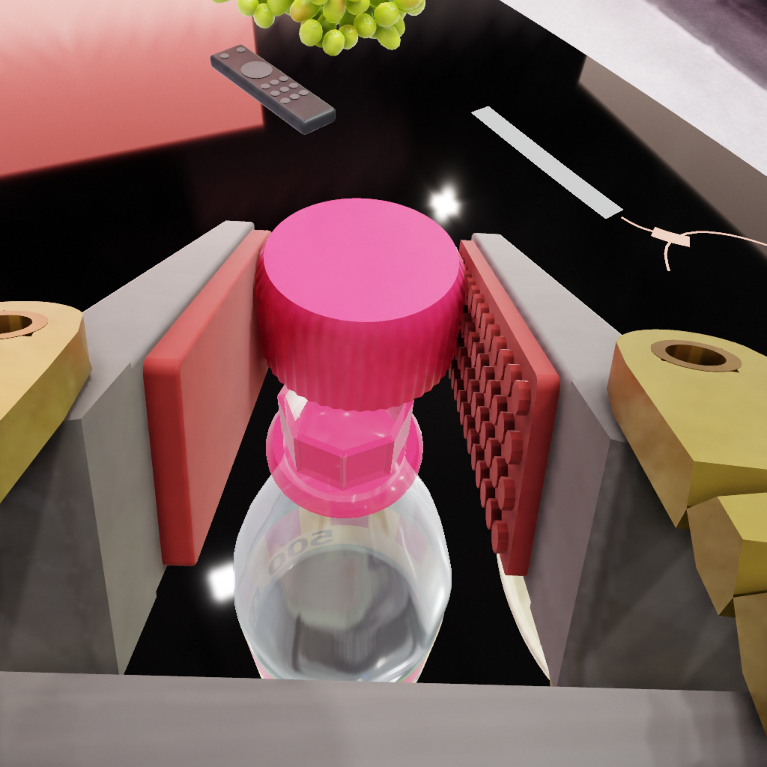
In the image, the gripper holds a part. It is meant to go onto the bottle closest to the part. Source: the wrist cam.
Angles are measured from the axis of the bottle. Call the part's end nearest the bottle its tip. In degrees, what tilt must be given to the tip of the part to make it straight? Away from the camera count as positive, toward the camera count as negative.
+5°

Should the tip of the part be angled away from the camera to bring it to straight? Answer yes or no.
yes

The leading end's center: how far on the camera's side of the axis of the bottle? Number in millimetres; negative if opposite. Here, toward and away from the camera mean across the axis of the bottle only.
+2.6

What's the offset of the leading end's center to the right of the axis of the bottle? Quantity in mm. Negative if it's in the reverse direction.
+1.9
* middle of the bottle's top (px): x=346, y=398
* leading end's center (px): x=358, y=336
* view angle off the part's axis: 45°
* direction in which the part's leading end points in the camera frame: [-0.06, 0.66, 0.75]
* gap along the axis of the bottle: 21.0 mm
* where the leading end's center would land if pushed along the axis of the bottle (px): x=355, y=410
